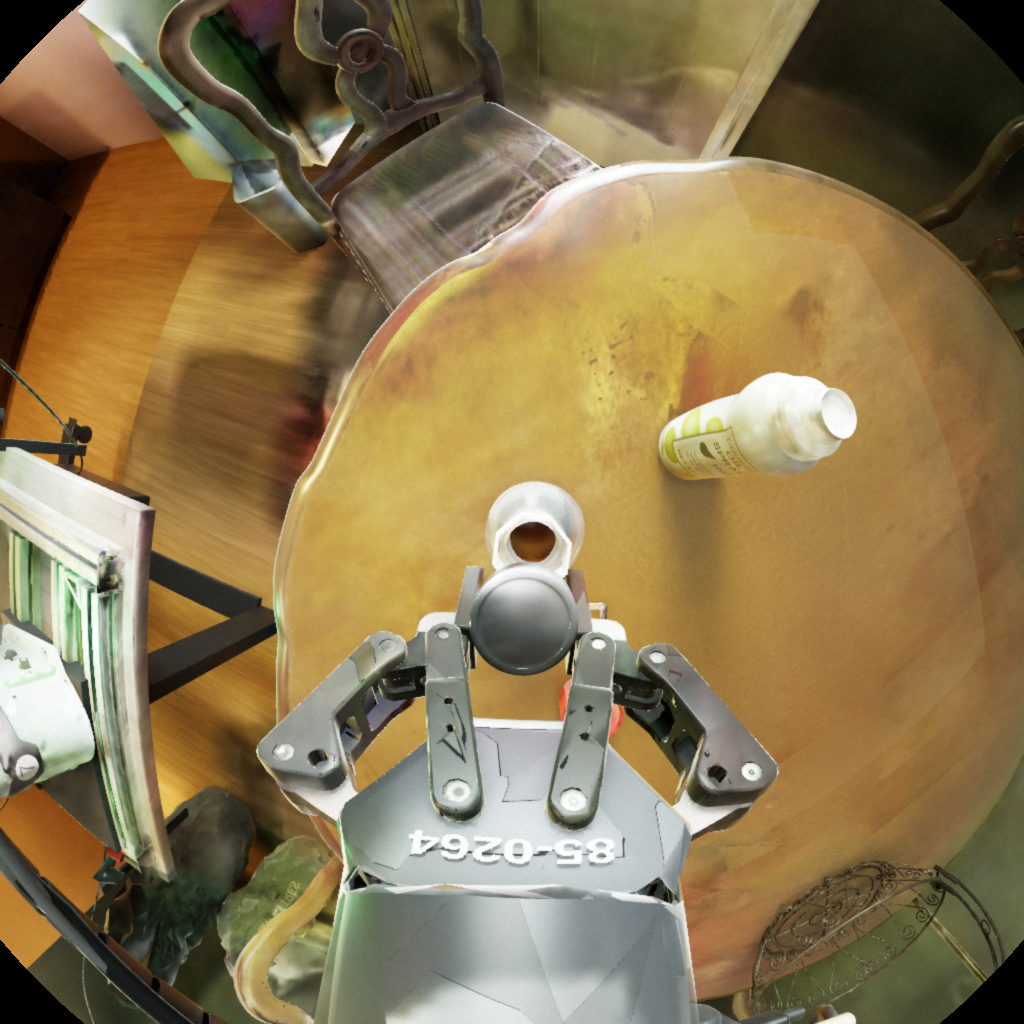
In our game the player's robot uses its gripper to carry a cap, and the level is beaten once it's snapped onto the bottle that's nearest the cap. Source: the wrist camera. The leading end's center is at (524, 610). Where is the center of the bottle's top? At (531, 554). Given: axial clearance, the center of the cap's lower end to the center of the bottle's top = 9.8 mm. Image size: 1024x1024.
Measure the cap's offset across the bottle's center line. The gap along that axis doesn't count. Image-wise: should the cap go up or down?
Up

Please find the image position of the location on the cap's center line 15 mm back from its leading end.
(523, 622)

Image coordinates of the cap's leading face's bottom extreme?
(524, 657)

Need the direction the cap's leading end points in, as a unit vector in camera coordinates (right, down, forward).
[0.05, -0.05, 1.00]

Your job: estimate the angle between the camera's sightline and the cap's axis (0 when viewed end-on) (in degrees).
15 deg

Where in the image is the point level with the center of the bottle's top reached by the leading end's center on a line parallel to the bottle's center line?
(525, 603)

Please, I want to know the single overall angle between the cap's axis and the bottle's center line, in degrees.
0 deg
